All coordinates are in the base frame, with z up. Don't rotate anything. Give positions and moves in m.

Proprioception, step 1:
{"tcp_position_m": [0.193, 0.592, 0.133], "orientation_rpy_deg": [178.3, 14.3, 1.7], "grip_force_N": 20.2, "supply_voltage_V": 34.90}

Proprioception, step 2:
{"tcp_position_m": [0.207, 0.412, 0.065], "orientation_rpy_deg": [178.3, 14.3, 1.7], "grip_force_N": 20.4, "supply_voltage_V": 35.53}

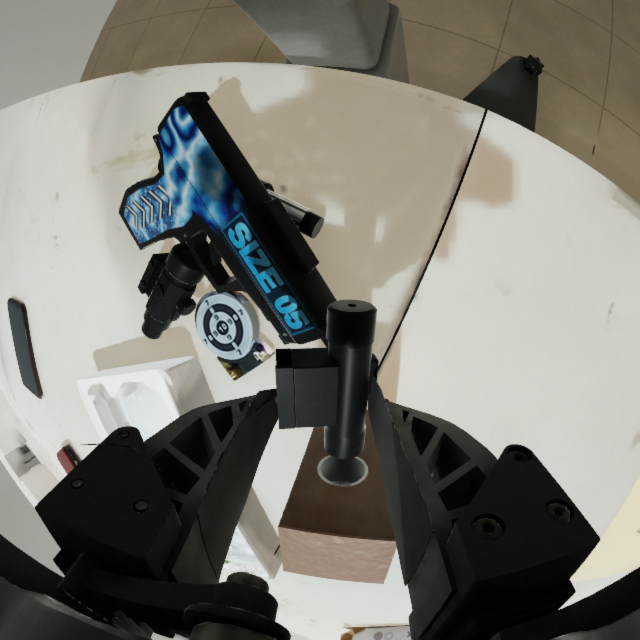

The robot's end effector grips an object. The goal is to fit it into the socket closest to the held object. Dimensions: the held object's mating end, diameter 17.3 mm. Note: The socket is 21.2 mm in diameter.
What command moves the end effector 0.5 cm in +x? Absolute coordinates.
[0.212, 0.412, 0.065]
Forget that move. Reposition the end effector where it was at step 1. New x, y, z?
[0.193, 0.592, 0.133]
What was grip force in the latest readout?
20.4 N
